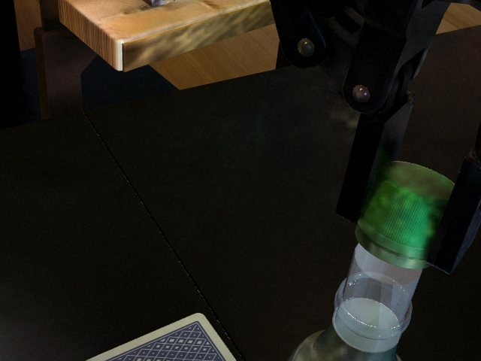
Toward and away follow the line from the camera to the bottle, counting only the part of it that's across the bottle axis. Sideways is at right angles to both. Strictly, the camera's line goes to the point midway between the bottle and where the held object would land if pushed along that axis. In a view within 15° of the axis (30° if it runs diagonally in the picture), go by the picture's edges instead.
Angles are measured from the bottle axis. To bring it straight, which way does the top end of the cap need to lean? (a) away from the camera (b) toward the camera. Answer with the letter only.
b
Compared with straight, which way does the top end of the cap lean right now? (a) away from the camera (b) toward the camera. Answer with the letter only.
a
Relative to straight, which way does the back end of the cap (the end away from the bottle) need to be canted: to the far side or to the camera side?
Camera side
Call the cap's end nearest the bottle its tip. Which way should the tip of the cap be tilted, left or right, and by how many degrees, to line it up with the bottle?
Right, 3.6 degrees
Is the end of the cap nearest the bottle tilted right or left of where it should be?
left
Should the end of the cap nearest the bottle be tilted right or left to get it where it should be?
right
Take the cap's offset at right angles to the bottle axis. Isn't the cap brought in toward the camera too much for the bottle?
No
